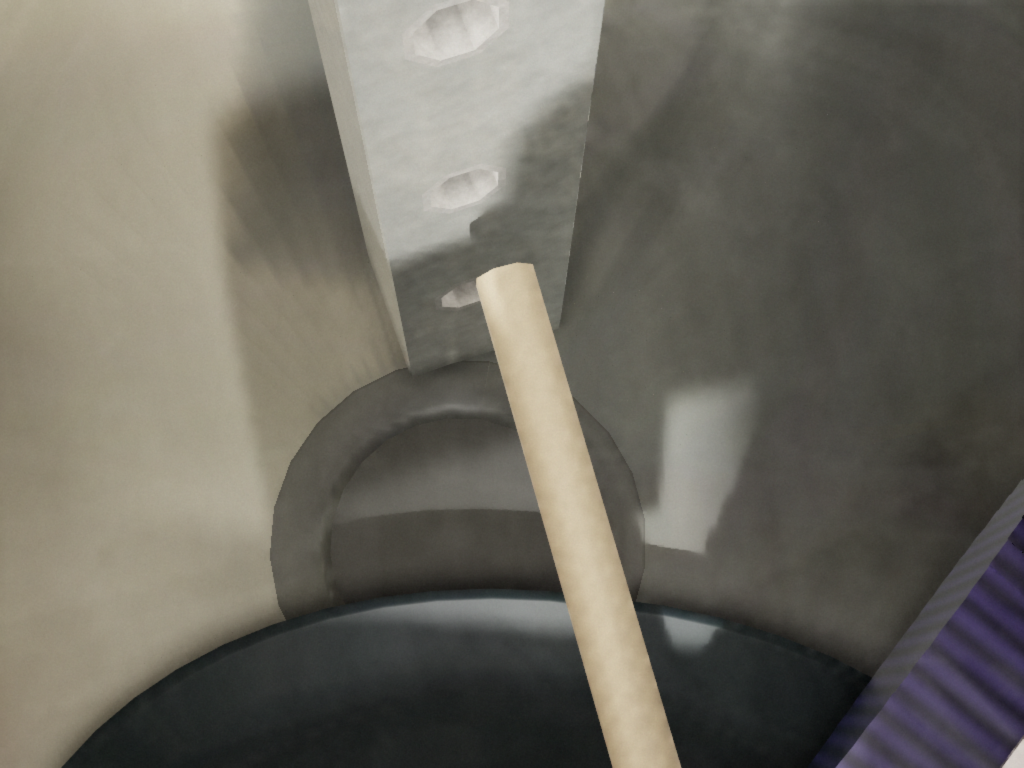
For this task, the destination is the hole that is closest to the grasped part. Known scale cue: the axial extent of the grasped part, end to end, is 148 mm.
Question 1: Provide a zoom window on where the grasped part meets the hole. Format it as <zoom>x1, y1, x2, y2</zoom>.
<zoom>310, 80, 650, 420</zoom>
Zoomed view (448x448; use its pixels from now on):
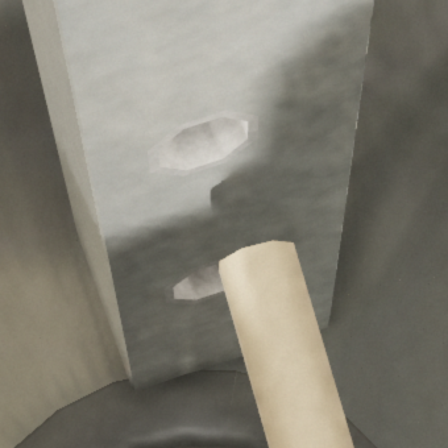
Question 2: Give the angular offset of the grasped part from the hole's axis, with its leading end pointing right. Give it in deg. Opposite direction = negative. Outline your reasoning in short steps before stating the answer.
Leading end at [256, 257]
20 mm back along its center line: [296, 397]
If it were straight, that would be at [307, 392]
The difference has a component of 12.5 px left
At about 7.69 px/mm, that's 12.5 / 7.69 = 1.6 mm
Its tail end leans asin(1.6 / 20) = 5° that way, so its leading end points right
Answer: 5
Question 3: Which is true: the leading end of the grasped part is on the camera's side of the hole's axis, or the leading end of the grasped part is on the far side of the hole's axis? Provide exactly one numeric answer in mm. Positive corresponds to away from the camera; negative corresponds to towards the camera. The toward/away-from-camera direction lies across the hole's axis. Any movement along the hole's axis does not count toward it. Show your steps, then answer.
Leading end at [256, 257], hole at [203, 144]
Gap along the axis ≈ 15.9 mm
Pushed straight in, it lands at [216, 154]
Its miss has a component of 14.3 px away from the camera
Scale that way ≈ 3.13 px/mm
Offset = 14.3 / 3.13 = 4.6 mm
Answer: 4.6
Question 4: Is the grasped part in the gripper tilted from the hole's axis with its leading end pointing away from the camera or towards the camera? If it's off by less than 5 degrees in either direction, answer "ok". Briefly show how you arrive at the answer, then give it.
Leading end at [256, 257]
20 mm back along its center line: [296, 397]
If it were straight, that would be at [307, 392]
The difference has a component of 2.0 px away from the camera
At about 2.1 px/mm, that's 2.0 / 2.1 = 1.0 mm
Its tail end leans asin(1.0 / 20) = 3° that way, so its leading end points towards the camera
Answer: ok
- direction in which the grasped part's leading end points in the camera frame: [-0.27, -0.94, 0.23]
